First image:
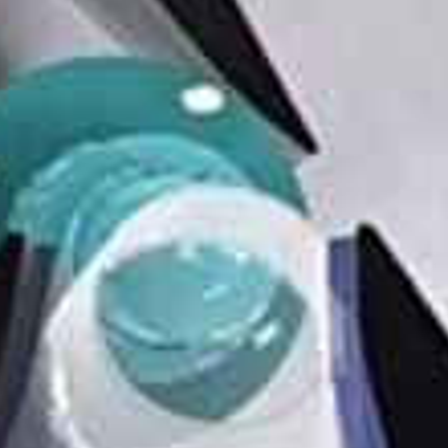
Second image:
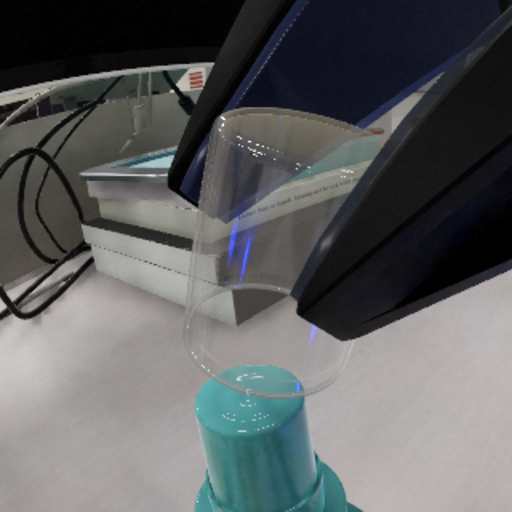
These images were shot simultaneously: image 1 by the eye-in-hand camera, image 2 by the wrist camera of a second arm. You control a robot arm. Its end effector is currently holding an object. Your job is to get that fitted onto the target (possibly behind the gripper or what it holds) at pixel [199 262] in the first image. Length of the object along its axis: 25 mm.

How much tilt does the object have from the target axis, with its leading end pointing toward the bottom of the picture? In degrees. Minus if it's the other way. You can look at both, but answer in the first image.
-8
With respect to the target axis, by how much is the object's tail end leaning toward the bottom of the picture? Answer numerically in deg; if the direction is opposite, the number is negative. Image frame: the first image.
8
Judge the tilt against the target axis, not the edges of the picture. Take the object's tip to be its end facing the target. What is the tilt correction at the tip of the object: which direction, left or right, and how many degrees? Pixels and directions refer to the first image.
Left, 16°
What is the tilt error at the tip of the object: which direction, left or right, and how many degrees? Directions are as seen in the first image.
Right, 16°
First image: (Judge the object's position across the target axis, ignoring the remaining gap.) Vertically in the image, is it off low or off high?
Low
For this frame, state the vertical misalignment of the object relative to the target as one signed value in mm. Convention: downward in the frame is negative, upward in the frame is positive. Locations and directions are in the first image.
-3.7 mm
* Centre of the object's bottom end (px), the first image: [217, 309]
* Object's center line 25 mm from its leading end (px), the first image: [187, 379]
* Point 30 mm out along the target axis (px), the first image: [285, 273]
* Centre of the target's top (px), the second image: [248, 394]
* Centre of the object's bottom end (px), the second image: [267, 335]
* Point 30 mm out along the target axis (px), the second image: [218, 152]
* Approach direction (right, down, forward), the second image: [0.02, 0.83, 0.55]
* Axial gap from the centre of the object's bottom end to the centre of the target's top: 7.4 mm
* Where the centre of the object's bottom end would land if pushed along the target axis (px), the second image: [272, 383]
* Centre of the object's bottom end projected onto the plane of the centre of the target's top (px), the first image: [200, 304]
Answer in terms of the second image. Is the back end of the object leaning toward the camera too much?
Yes
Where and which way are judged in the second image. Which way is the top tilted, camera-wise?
Toward the camera.
